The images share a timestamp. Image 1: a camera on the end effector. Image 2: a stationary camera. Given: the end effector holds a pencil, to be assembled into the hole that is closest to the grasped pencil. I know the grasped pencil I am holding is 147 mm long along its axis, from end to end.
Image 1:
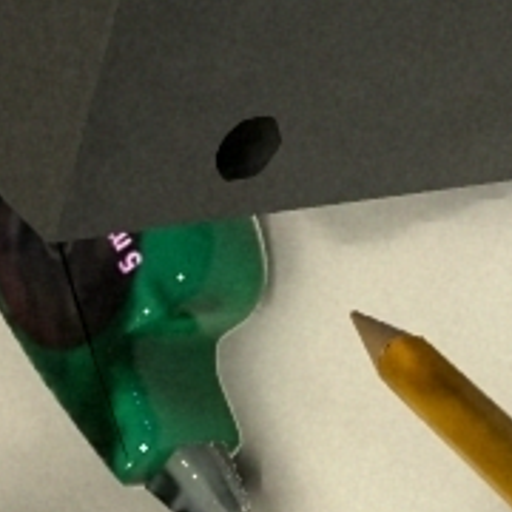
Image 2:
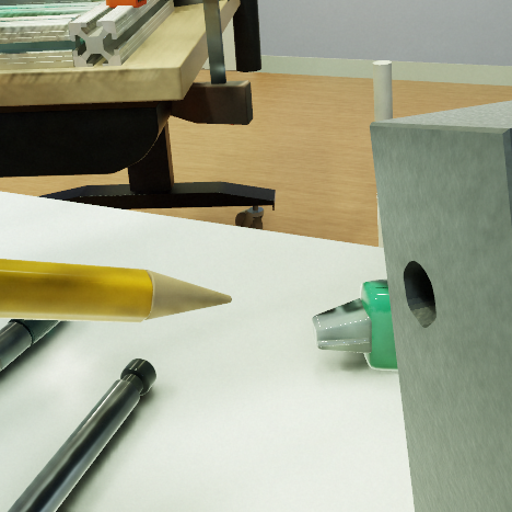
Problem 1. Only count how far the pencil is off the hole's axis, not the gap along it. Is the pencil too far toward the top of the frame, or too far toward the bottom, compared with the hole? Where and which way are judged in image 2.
Too far toward the top
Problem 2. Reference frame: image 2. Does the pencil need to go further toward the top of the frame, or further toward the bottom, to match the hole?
Further toward the bottom
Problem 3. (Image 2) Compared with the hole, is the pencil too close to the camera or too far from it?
Too far
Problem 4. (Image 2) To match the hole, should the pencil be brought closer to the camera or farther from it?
Closer
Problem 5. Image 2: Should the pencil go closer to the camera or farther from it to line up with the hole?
Closer
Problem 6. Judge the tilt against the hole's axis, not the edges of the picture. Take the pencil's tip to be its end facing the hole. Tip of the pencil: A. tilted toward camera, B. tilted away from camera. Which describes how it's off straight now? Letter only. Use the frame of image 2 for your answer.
B
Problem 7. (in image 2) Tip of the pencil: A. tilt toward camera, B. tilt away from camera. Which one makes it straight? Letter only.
A
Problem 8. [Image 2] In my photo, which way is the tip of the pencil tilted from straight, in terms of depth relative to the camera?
Away from the camera
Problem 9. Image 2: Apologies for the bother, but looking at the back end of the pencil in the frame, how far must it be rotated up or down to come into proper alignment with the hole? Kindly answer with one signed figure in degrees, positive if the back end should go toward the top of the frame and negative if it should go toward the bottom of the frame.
-12°
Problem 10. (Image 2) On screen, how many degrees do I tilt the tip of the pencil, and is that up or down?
12°, up
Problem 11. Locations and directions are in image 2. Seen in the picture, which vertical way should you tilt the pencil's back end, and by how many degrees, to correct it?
Down, 12°
